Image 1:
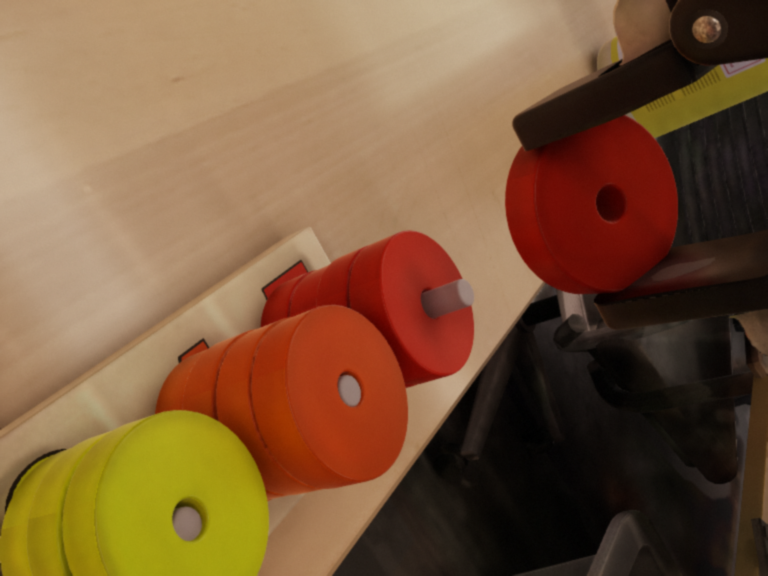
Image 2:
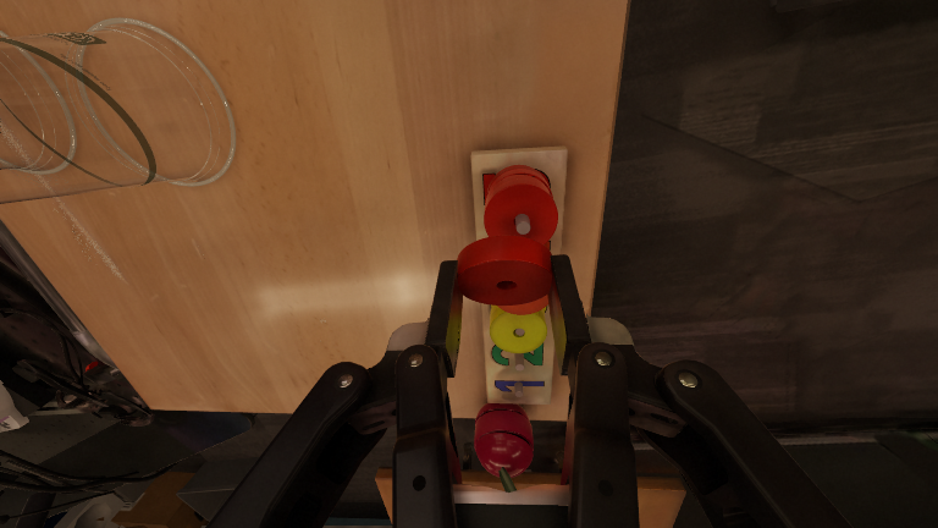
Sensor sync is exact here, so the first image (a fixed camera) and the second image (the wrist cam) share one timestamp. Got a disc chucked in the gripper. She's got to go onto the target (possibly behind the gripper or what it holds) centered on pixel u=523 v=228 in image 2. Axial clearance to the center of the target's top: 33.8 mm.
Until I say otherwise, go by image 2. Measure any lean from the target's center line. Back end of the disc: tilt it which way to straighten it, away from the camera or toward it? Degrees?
Toward the camera, 30°

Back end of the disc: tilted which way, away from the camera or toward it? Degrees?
Away from the camera, 30°

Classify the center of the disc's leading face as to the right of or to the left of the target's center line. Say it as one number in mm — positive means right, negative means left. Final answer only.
-9.3

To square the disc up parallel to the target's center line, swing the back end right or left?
Right
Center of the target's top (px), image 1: (466, 292)
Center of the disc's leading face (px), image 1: (577, 206)
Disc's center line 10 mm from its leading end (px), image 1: (609, 200)
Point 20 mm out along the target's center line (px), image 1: (539, 266)
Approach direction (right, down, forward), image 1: [-0.75, 0.29, 0.59]
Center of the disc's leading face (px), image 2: (504, 262)
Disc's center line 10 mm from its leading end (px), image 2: (504, 285)
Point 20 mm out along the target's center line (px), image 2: (526, 247)
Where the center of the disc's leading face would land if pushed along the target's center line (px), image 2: (503, 228)
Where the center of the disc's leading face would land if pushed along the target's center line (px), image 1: (449, 257)
